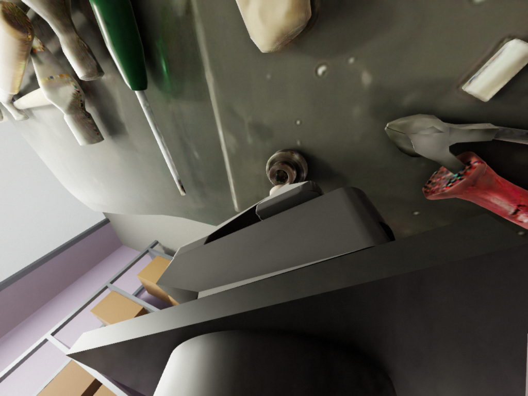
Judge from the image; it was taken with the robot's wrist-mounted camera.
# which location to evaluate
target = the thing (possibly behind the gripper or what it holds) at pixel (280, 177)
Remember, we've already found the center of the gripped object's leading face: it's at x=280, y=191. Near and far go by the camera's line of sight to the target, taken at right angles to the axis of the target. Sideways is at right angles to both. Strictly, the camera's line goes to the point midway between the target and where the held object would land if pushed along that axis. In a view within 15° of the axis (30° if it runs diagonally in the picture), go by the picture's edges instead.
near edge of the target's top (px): x=287, y=167
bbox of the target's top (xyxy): [268, 164, 293, 188]
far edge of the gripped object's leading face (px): x=275, y=199
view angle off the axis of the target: 33.4 degrees
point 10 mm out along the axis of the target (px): x=275, y=183
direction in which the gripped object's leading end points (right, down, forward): [-0.07, -0.73, 0.68]
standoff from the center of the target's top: 5.2 mm
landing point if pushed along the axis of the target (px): x=282, y=188
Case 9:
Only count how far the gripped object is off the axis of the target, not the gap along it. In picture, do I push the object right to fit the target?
No
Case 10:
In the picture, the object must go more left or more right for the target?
More left
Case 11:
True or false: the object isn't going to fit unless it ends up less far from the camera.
True
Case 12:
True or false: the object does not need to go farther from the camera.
True
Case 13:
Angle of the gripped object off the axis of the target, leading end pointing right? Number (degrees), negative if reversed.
-29.5
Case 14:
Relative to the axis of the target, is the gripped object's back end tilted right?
yes
